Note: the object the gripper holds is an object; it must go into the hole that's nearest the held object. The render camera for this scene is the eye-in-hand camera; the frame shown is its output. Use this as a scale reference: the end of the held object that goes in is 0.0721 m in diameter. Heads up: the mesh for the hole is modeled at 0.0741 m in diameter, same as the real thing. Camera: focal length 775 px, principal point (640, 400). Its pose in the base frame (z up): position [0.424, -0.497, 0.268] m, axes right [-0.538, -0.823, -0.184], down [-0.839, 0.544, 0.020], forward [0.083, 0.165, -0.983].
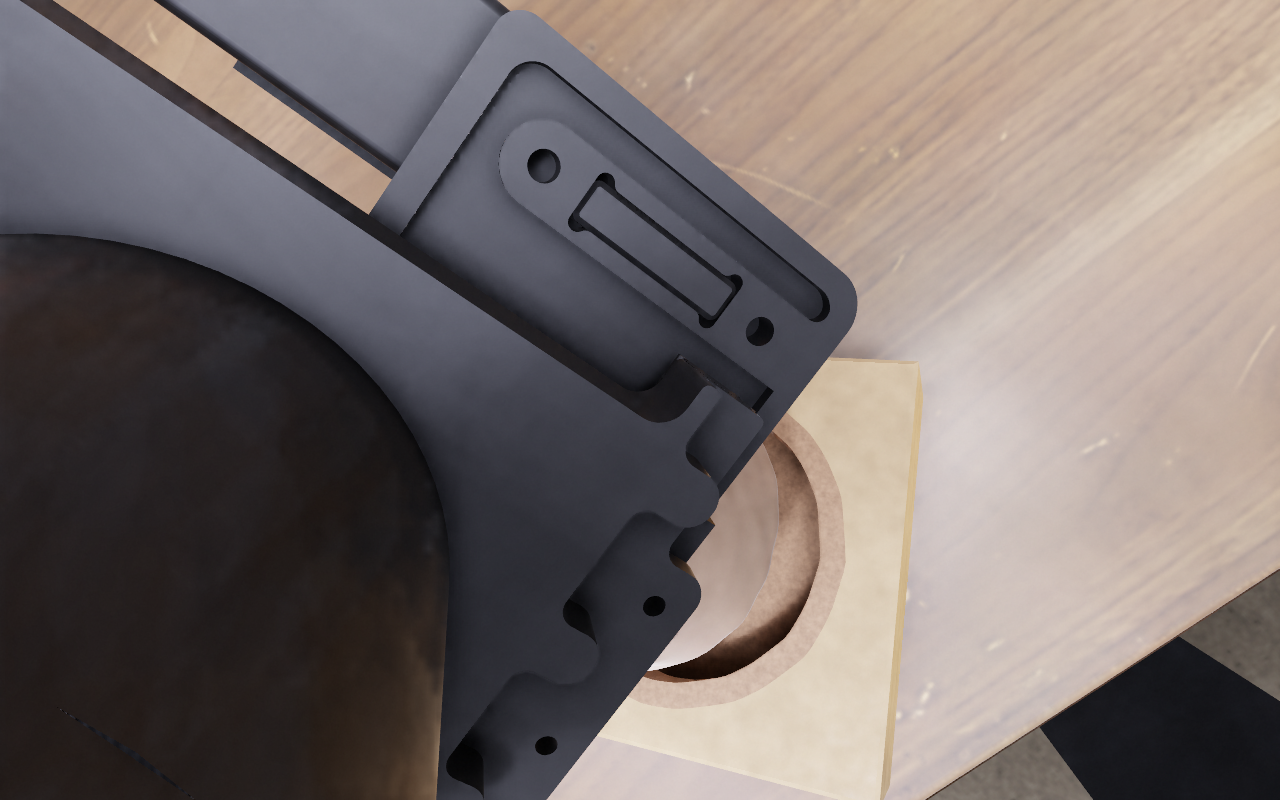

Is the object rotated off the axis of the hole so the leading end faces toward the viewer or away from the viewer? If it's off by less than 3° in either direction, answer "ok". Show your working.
If it were straight, the object would be seen about 22° from end-on
It's seen about 34° from end-on
Its tail end leans 34 - 22 = 12° away from the viewer, so its leading end points toward the viewer
=> Toward
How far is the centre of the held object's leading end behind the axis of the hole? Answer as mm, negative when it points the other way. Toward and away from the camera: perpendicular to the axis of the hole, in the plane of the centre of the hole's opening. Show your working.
Leading end at (650, 521), hole at (679, 534)
Gap along the axis ≈ 12.2 mm
Pushed straight in, it lands at (666, 527)
Its miss has a component of 14.0 px away from the viewer
Scale that way ≈ 3.56 px/mm
Offset = 14.0 / 3.56 = 3.9 mm
=> 3.9
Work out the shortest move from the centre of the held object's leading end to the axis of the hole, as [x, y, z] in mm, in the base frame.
[-3.1, -2.2, 1.2]
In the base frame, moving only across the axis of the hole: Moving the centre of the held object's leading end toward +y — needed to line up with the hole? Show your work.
Move toward the bottom of the picture ≈ 0.4 mm, along [-0.60, 0.77, 0.22]
Move away from the viewer ≈ -3.9 mm, along [0.72, 0.64, -0.27]
y: 0.4 × 0.77 + -3.9 × 0.64 = -2.2 mm
=> No
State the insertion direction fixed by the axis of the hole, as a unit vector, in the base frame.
[-0.35, 0.00, -0.94]
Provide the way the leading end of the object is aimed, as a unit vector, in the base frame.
[-0.47, -0.16, -0.87]
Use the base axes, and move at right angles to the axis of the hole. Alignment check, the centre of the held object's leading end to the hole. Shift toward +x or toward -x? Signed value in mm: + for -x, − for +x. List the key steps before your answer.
Move toward the bottom of the picture ≈ 0.4 mm, along [-0.60, 0.77, 0.22]
Move away from the viewer ≈ -3.9 mm, along [0.72, 0.64, -0.27]
x: 0.4 × -0.6 + -3.9 × 0.72 = -3.0 mm
=> 3.0
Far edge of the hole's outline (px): (563, 489)
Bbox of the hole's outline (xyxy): [554, 399, 819, 681]
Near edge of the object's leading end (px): (773, 570)
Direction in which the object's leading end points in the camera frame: [0.55, 0.29, 0.79]
